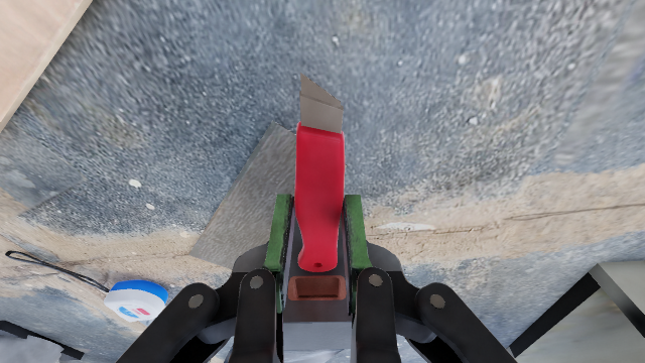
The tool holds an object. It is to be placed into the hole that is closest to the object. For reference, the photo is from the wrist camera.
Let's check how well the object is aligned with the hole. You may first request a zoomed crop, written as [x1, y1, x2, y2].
[220, 140, 420, 340]
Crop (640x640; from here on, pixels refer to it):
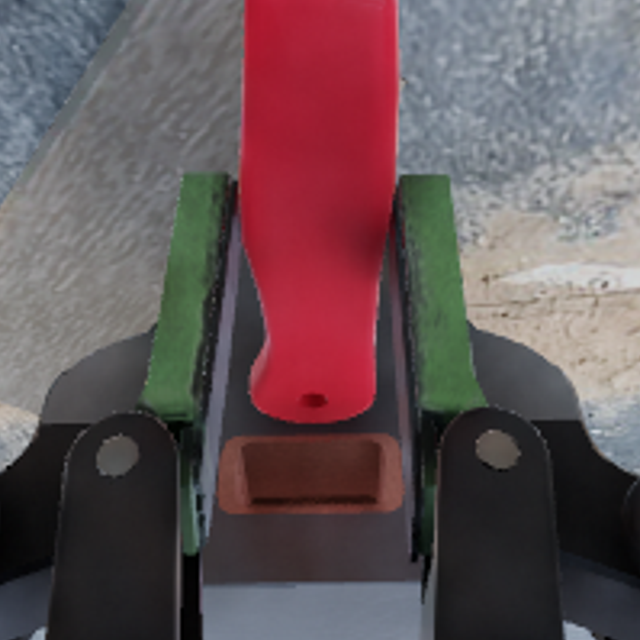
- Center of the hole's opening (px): [310, 472]
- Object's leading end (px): [312, 408]
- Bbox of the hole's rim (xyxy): [232, 440, 388, 506]
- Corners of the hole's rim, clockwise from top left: [237, 442], [384, 440], [388, 504], [232, 506]
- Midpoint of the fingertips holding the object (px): [315, 227]
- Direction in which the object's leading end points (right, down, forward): [-0.01, 0.65, 0.76]
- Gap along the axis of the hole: 2.9 mm
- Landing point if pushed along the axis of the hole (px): [312, 415]
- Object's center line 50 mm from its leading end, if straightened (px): [305, 257]
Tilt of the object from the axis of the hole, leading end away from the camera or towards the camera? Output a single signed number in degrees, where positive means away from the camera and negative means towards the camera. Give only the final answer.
9
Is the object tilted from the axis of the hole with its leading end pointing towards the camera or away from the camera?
Away
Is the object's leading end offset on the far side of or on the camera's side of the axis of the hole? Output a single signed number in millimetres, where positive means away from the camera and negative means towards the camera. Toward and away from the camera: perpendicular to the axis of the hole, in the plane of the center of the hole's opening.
12.9
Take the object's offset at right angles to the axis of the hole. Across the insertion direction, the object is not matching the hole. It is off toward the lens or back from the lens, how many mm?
Back from the lens, 12.9 mm.
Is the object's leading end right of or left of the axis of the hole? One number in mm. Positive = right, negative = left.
0.9
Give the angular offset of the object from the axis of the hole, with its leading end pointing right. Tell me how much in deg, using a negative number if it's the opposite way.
-1
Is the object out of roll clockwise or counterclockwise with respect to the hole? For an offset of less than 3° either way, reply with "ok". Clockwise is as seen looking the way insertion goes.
ok
